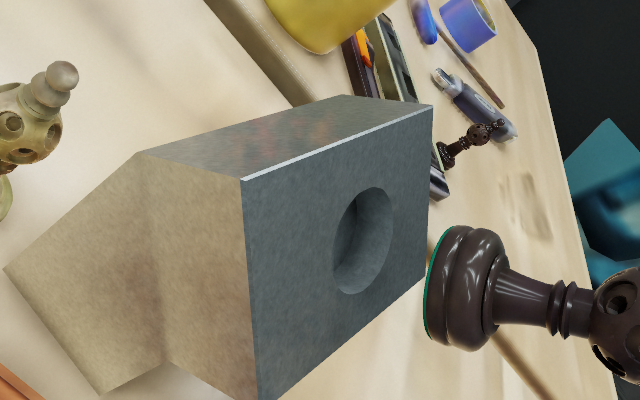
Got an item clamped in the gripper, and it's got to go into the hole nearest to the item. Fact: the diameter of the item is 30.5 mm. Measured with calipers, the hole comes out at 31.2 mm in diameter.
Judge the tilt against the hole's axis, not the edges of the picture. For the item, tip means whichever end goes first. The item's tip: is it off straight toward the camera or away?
Toward, by 3.3°.
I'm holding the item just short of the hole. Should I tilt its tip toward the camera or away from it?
Away from the camera.
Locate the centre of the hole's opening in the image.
(364, 241)
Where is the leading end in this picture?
(445, 282)
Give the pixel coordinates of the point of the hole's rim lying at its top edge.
(380, 188)
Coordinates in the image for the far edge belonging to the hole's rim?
(389, 249)
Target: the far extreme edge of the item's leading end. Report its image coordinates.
(462, 287)
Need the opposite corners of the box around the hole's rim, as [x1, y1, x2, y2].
[331, 186, 393, 294]
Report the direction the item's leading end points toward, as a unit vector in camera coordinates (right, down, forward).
[-0.84, -0.13, 0.53]
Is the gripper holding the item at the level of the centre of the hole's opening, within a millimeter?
No
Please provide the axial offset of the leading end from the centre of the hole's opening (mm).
26.7
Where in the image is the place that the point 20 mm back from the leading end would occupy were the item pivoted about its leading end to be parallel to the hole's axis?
(523, 307)
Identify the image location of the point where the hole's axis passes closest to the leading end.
(451, 266)
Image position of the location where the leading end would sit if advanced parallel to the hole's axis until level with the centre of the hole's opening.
(358, 254)
